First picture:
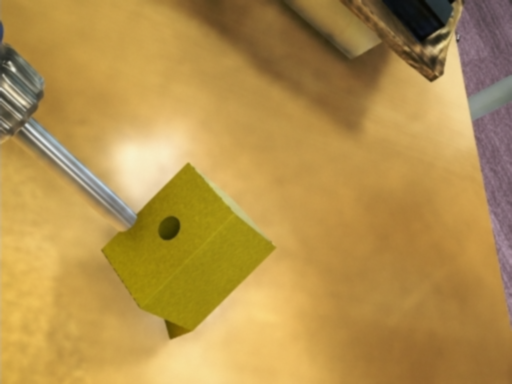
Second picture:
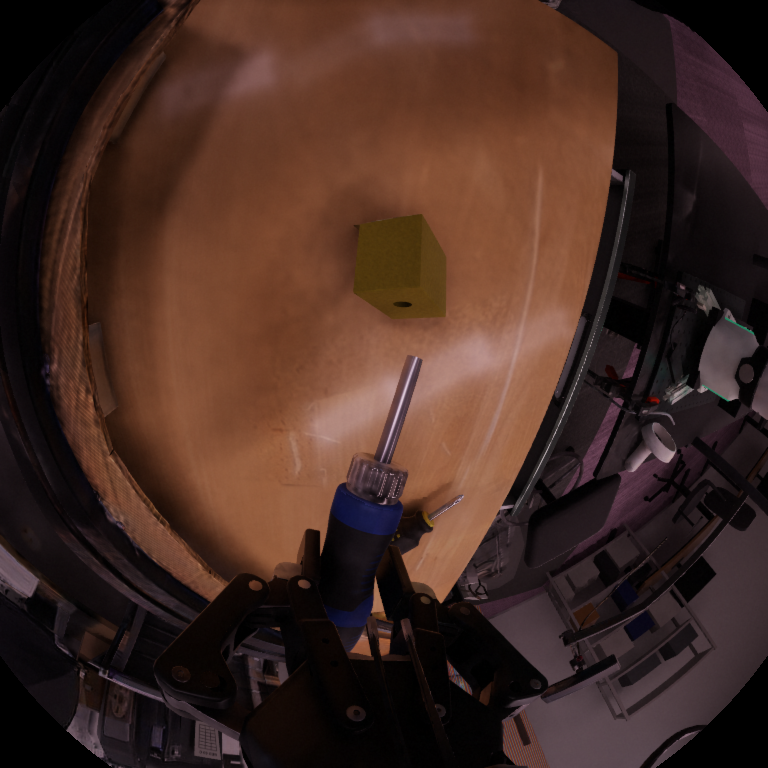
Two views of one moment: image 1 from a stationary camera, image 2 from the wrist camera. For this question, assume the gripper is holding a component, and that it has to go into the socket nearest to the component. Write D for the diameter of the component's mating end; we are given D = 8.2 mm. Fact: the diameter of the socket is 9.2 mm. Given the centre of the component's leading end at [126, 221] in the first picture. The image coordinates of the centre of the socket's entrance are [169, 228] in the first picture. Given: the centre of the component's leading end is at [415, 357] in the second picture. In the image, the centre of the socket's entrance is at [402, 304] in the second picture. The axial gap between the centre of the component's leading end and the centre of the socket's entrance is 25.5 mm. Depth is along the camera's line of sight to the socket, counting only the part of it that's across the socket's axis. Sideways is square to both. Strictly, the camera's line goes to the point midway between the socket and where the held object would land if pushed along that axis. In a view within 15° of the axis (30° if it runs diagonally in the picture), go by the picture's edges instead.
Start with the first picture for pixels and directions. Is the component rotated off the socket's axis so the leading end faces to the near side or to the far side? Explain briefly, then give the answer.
Leading end at [126, 221]
50 mm back along its center line: [11, 118]
If it were straight, that would be at [10, 151]
The difference has a component of 23.1 px to the far side
At about 2.4 px/mm, that's 23.1 / 2.4 = 9.6 mm
Its rear end leans asin(9.6 / 50) = 11° that way, so its leading end points to the near side
Answer: near side

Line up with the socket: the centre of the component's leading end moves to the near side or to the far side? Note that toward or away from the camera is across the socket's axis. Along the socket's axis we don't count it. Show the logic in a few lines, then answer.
The first picture: leading end at [126, 221], socket at [169, 228]
The second picture: leading end at [415, 357], socket at [402, 304]
Let g be the gap along the axis, d the offset away from the first picture's camera, and s the offset downward in the first picture
s ≈ 5.6 mm
In the first picture it looks 12.2 mm out along the axis: 0.63 g + 0.78 d - 0.01 s = 12.2
In the second picture it looks 24.7 mm out along the axis: 0.95 g + 0.19 d + 0.24 s = 24.7
Solving: g = 25.6 mm, d = -4.9 mm
Answer: far side

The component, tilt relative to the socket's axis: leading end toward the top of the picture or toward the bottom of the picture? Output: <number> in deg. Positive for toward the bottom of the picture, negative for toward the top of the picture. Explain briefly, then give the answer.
Leading end at [126, 221]
50 mm back along its center line: [11, 118]
If it were straight, that would be at [10, 151]
The difference has a component of 28.7 px toward the top of the picture
At about 3.91 px/mm, that's 28.7 / 3.91 = 7.3 mm
Its rear end leans asin(7.3 / 50) = 8° that way, so its leading end points toward the bottom of the picture
Answer: 8
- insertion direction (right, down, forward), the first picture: [0.42, 0.39, 0.82]
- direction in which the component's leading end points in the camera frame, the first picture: [0.47, 0.57, 0.67]
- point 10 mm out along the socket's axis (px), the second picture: [401, 324]
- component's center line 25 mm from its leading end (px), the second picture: [399, 408]
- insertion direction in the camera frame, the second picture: [0.06, -1.00, 0.06]
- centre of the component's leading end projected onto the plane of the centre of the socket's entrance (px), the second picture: [417, 306]
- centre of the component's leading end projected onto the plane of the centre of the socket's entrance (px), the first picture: [169, 247]

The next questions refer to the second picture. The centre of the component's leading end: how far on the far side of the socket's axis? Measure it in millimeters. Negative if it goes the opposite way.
1.7

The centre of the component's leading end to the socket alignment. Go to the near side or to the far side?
near side
